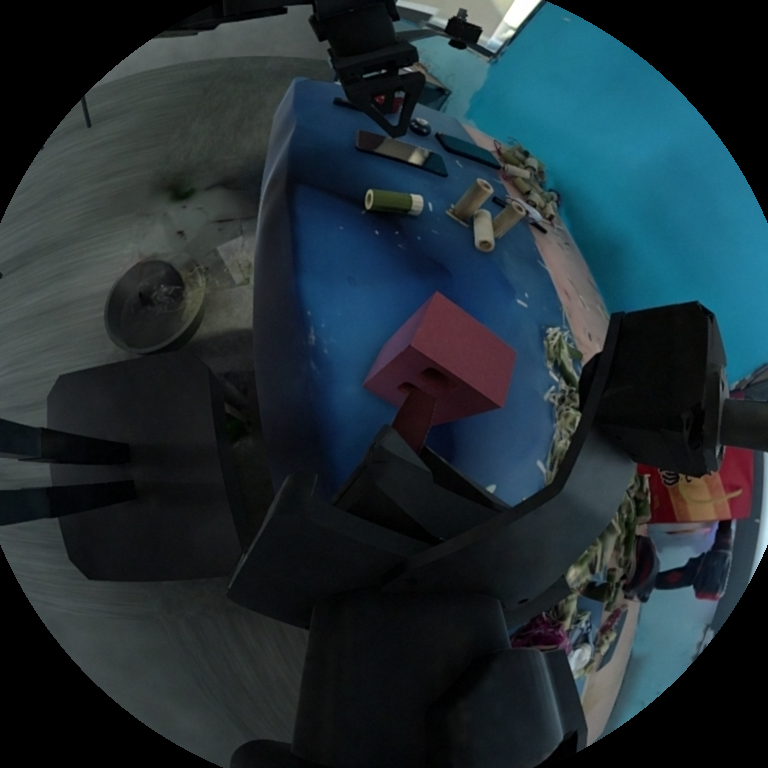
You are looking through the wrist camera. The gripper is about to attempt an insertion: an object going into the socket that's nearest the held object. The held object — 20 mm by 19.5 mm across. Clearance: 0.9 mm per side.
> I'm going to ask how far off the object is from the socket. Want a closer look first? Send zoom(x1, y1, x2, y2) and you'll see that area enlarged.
zoom(340, 330, 480, 470)
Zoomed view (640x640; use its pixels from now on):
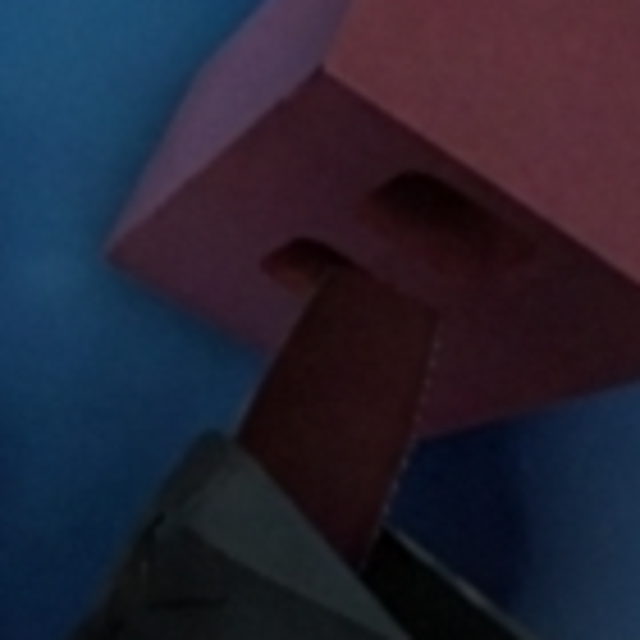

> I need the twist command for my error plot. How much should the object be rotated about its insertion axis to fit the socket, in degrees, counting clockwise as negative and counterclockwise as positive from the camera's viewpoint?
-14°

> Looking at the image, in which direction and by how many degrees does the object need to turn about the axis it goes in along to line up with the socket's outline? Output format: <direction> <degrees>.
clockwise 14

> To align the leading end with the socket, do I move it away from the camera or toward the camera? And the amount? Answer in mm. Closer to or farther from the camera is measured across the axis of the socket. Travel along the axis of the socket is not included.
away, 1.6 mm

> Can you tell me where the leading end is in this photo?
x=375, y=307

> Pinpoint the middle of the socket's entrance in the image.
x=442, y=230

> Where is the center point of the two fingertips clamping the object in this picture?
x=265, y=511

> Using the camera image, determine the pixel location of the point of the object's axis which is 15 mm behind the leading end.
x=332, y=409

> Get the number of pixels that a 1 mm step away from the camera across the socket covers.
3.5

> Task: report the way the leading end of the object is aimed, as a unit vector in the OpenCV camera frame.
[0.40, -0.83, 0.38]

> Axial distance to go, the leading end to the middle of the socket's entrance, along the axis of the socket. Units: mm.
14.8 mm

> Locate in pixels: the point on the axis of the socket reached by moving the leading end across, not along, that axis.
x=403, y=324

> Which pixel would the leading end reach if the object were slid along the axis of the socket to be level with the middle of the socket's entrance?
x=415, y=212
